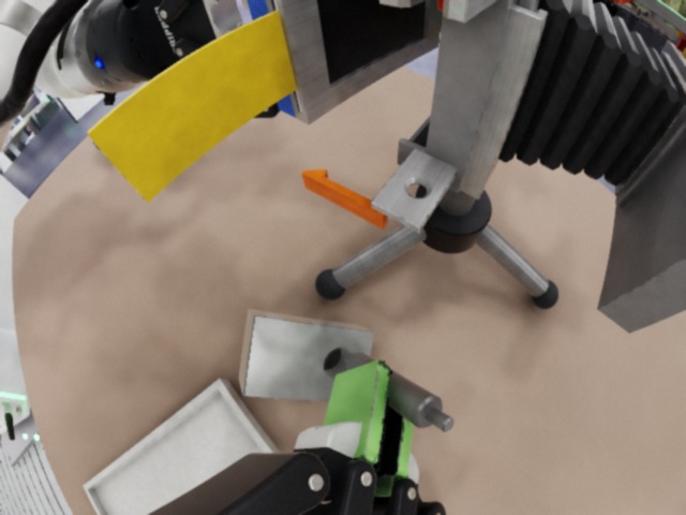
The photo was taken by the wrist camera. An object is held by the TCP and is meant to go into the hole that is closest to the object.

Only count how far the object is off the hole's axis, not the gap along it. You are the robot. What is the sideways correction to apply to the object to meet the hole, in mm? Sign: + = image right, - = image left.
-2.1 mm
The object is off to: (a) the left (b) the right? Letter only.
b
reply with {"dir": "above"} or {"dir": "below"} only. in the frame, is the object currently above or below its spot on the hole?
{"dir": "above"}
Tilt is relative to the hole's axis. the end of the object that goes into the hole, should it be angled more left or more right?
right
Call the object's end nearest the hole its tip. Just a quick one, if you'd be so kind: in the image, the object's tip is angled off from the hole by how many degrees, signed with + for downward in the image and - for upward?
-5°
